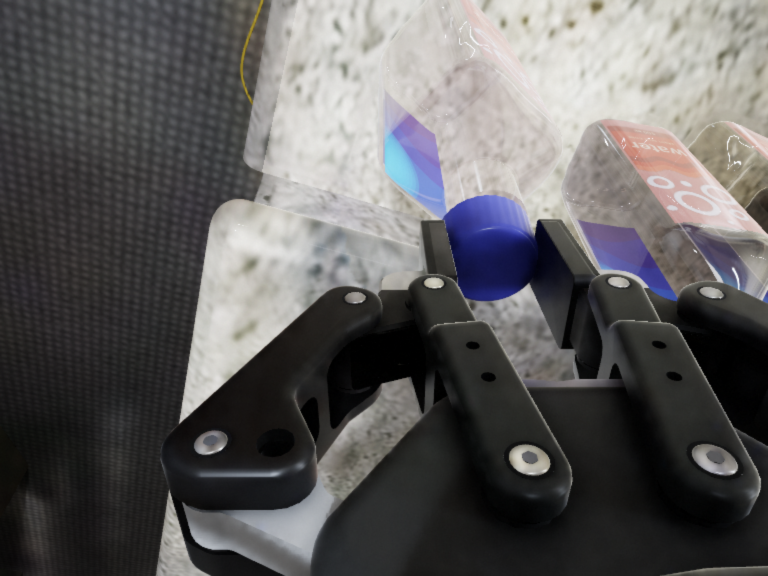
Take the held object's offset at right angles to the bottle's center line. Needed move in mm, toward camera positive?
2.1 mm

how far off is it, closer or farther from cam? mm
farther, 2.1 mm

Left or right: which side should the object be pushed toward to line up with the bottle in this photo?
right
